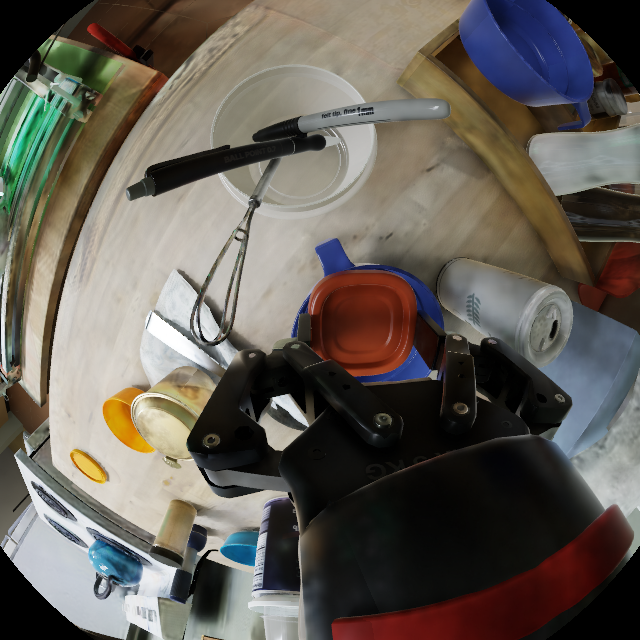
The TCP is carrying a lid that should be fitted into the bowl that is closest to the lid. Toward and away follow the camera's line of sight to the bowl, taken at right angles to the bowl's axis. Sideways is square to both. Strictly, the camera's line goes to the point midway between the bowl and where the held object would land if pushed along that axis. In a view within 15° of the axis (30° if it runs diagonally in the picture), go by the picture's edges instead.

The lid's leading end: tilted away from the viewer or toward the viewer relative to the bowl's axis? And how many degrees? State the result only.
0.3° away
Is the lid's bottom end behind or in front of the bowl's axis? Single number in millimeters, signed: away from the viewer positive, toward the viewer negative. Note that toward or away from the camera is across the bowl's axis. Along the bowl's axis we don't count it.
-18
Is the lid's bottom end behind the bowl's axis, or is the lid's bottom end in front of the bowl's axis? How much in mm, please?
18 mm in front
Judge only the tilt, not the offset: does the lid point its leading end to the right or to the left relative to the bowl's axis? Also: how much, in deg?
0.6° left
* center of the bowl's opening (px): [371, 345]
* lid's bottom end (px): [362, 323]
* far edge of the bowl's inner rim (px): [397, 398]
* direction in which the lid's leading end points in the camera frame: [-0.04, -0.33, 0.94]
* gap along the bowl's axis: 2 mm
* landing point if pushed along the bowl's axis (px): [361, 322]
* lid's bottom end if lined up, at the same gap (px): [372, 347]
